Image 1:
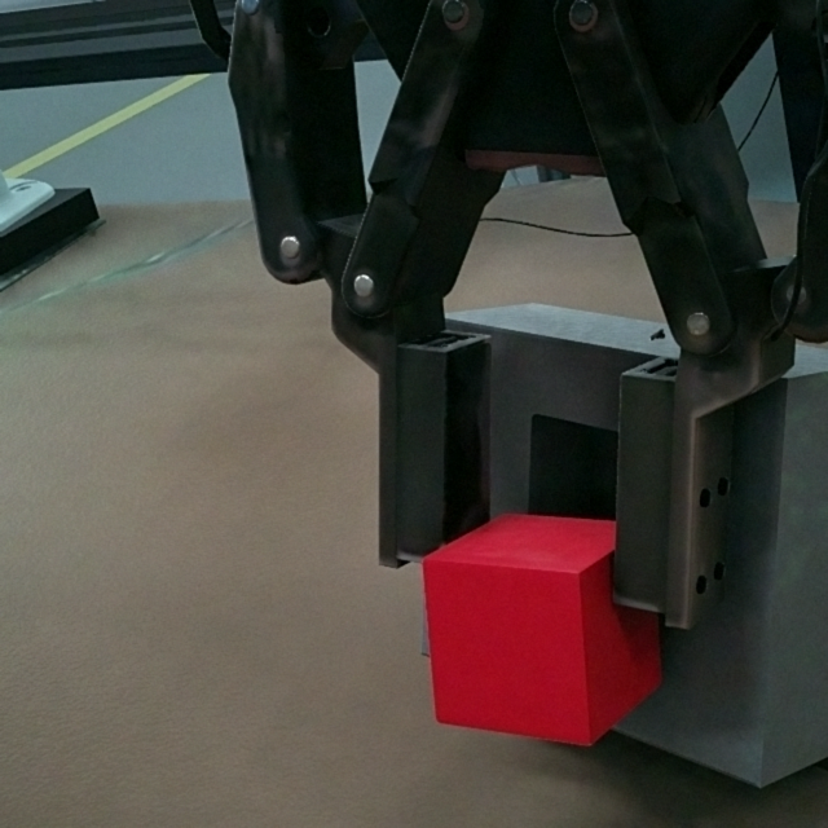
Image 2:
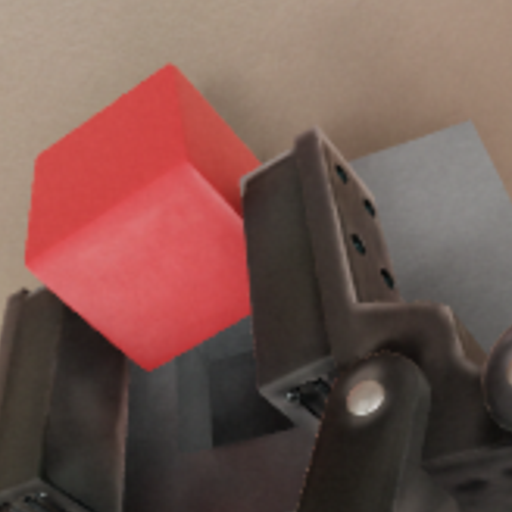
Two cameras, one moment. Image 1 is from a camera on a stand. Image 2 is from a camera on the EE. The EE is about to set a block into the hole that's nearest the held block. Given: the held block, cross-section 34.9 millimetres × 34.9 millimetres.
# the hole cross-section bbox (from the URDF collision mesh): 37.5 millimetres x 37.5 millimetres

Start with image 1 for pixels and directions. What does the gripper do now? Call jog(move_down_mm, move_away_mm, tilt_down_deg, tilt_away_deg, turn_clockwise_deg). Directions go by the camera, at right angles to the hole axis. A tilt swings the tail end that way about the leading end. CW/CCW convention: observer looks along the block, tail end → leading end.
jog(-16.7, -0.1, -9, 14, 5)

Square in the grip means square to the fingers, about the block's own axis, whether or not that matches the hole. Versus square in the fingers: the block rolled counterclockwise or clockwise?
Counterclockwise

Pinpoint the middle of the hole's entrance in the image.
(592, 512)

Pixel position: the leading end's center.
(582, 596)

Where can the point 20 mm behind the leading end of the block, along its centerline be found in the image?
(538, 627)

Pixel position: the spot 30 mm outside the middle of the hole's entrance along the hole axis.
(494, 536)

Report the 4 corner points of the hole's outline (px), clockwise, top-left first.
(531, 412), (665, 442), (656, 617), (525, 575)

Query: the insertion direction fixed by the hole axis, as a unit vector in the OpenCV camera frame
[0.74, -0.12, 0.67]

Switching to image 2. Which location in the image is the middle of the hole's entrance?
(269, 351)

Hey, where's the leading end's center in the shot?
(214, 271)

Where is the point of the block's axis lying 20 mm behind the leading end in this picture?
(151, 209)

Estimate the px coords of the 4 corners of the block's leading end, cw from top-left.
(139, 259), (272, 174), (305, 284), (147, 376)

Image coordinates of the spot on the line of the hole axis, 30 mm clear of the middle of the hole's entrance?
(218, 248)

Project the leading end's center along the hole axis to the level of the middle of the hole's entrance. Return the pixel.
(229, 302)

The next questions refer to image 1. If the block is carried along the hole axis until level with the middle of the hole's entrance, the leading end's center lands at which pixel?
(613, 587)
